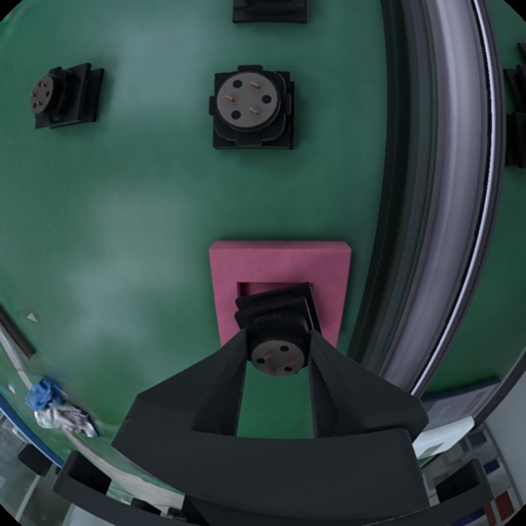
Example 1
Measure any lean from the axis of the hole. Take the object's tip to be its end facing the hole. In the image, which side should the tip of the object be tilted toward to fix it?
Left
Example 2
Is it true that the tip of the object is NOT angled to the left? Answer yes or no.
yes
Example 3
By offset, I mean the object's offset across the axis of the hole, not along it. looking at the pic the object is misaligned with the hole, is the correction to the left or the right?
to the left
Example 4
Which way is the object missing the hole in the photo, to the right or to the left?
It's missing it to the right.
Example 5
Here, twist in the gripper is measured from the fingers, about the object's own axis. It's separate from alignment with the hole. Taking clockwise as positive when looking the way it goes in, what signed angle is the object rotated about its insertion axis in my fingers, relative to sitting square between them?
-18°
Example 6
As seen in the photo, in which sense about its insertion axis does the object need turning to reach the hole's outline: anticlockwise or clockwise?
clockwise
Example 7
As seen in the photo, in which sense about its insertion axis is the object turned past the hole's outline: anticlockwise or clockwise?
anticlockwise
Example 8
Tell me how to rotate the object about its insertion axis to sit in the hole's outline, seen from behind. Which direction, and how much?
Clockwise, 17 degrees
